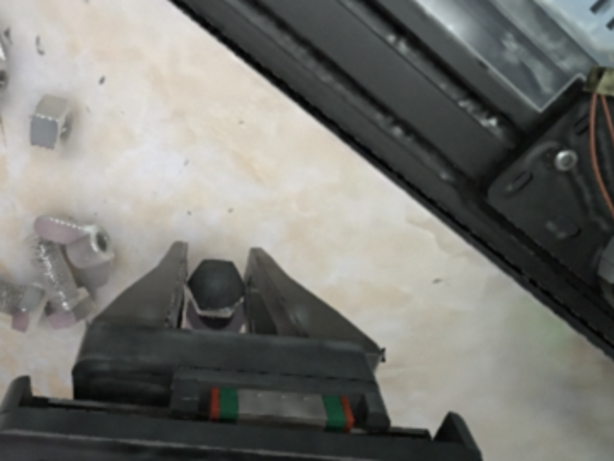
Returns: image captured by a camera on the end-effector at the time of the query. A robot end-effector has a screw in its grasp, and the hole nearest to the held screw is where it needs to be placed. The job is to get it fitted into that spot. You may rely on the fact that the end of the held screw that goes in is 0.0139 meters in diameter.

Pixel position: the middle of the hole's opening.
(215, 312)
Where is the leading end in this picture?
(213, 306)
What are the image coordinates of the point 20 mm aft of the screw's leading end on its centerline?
(215, 294)
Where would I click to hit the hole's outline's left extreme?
(198, 308)
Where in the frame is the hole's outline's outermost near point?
(212, 328)
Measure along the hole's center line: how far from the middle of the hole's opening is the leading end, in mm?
9.1 mm
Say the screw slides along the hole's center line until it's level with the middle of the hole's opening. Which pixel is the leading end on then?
(211, 315)
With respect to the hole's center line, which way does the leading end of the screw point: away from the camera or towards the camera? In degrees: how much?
14° away
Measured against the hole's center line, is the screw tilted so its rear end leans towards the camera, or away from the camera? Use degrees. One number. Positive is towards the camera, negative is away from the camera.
14
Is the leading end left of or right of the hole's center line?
Left
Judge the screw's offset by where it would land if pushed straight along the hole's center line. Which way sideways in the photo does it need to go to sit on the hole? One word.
right
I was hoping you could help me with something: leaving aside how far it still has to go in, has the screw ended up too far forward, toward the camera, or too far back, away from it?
forward
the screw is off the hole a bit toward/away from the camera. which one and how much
toward, 2.4 mm
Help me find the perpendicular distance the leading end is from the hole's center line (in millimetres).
3.0
